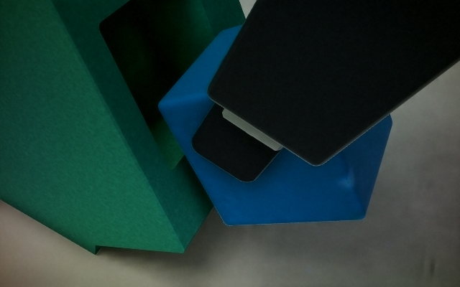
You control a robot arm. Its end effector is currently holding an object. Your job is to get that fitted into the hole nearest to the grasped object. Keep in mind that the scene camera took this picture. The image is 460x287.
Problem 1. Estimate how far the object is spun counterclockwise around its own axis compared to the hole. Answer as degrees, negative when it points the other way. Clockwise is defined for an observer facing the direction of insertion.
+1
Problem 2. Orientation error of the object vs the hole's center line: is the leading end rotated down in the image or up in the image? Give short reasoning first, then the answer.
Leading end at (222, 125)
10 mm back along its center line: (246, 121)
If it were straight, that would be at (247, 124)
The difference has a component of 2.5 px up in the image
At about 2.95 px/mm, that's 2.5 / 2.95 = 0.8 mm
Its rear end leans asin(0.8 / 10) = 5° that way, so its leading end points down in the image
Answer: Down
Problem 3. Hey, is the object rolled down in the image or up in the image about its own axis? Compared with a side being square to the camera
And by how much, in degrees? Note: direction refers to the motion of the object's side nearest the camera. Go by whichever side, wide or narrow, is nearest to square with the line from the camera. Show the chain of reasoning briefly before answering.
Across its leading end, its midline runs from (190, 63) to (250, 180)
Square to the camera, that would run from (210, 54) to (234, 196)
So it's rolled about 30° down in the image
Answer: Down, 30°
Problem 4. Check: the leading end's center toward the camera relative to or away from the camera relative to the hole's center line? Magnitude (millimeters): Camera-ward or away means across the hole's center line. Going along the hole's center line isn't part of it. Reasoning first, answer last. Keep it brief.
Leading end at (222, 125), hole at (178, 62)
Gap along the axis ≈ 5.2 mm
Pushed straight in, it lands at (209, 126)
Its miss has a component of 24.6 px away from the camera
Scale that way ≈ 1.71 px/mm
Offset = 24.6 / 1.71 = 14.4 mm
Answer: Away, 14.4 mm
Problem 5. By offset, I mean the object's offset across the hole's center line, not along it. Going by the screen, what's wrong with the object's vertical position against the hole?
It's low
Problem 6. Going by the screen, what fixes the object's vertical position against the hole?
Bring it higher
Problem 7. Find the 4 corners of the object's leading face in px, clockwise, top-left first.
(220, 29), (272, 140), (224, 227), (153, 105)
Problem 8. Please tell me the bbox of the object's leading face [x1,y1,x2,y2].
[153, 29, 272, 227]
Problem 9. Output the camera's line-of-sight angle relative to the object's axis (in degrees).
56°
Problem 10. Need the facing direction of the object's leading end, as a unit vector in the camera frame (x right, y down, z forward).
[-0.83, 0.12, 0.55]
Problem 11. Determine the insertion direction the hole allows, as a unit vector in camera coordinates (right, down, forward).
[-0.85, 0.04, 0.53]
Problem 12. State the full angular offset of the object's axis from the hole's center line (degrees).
5°
